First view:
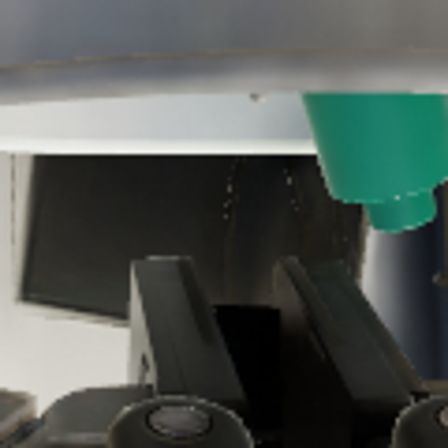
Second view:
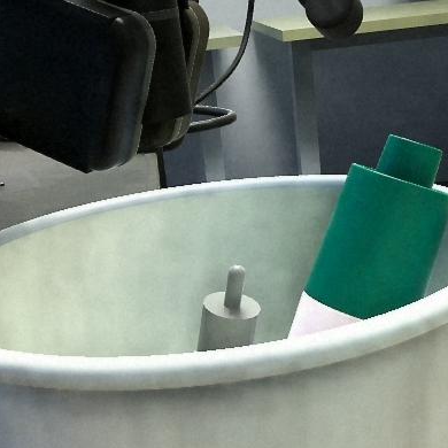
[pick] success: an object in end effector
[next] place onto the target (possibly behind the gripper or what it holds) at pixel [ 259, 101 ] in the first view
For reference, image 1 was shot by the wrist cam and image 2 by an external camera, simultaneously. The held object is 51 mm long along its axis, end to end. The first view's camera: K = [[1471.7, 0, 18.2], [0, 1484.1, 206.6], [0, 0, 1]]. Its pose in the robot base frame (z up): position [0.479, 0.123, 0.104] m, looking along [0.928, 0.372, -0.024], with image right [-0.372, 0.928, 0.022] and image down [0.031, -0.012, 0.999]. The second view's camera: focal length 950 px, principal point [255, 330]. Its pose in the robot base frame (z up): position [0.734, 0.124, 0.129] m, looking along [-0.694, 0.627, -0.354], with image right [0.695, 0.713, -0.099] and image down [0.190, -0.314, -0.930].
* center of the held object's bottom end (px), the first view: [231, 307]
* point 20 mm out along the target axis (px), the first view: [264, 271]
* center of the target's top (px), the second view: [236, 266]
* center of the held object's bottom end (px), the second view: [149, 116]
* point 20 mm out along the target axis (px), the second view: [221, 134]
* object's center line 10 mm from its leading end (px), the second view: [139, 44]
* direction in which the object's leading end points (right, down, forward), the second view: [0.11, 0.92, 0.37]
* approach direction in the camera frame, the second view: [0.10, 0.93, 0.35]
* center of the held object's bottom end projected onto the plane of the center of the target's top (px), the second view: [171, 275]
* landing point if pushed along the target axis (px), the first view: [226, 95]
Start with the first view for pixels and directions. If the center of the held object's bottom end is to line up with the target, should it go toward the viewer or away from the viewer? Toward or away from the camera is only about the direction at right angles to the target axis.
away
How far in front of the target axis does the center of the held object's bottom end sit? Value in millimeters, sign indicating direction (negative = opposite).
9.1
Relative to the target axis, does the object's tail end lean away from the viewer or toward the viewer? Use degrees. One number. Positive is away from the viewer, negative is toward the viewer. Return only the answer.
0
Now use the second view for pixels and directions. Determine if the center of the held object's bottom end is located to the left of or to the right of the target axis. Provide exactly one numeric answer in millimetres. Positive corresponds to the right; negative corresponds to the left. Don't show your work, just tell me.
-9.9
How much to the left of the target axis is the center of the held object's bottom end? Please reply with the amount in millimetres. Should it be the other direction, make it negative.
9.9
